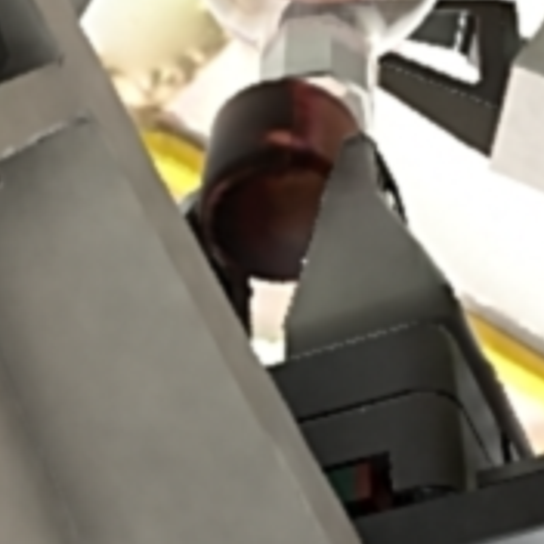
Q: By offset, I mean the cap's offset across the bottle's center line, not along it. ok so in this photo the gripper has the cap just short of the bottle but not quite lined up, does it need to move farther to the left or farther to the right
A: farther to the right
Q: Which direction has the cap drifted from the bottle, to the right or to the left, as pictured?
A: It has drifted to the left.
